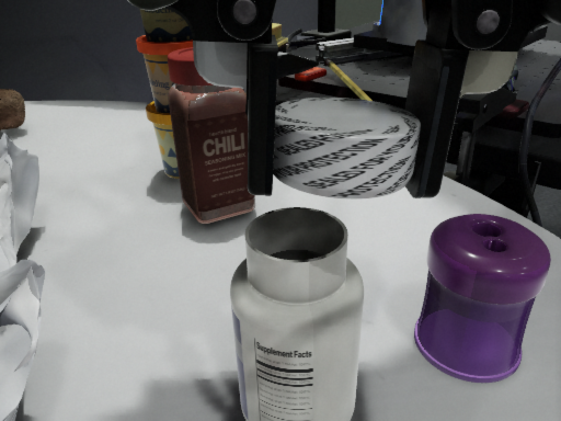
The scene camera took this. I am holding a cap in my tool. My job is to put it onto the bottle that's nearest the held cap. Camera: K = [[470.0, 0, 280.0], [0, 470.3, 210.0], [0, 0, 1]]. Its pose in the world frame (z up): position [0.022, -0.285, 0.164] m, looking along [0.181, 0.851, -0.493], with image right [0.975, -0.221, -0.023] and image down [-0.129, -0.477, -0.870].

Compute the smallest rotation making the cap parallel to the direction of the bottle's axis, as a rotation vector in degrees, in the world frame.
[2, -4, 0]

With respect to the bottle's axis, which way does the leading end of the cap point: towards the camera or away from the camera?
Towards

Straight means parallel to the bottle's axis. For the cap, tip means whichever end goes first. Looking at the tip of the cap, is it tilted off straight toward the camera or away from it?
Toward

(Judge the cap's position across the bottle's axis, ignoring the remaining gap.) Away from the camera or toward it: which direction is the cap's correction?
Away from the camera.

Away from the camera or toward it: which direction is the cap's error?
Toward the camera.

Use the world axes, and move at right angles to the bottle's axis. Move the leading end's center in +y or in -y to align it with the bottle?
+y

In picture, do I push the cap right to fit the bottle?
No

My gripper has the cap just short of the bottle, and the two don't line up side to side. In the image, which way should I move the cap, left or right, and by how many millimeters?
Left, 12.6 mm

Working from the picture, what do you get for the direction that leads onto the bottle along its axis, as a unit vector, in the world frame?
[0.00, 0.00, -1.00]

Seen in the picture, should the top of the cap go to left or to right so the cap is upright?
left

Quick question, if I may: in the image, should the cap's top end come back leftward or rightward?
It should come back 3° leftward.

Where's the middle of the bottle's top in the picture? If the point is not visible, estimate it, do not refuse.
(296, 232)

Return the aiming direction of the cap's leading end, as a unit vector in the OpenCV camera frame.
[-0.04, 0.89, 0.44]

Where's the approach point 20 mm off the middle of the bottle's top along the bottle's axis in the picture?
(295, 176)

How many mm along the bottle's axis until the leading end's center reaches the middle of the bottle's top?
26.1 mm

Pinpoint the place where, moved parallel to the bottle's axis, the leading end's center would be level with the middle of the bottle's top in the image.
(335, 247)

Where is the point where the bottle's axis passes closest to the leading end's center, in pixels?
(295, 158)

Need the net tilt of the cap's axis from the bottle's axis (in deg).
5°
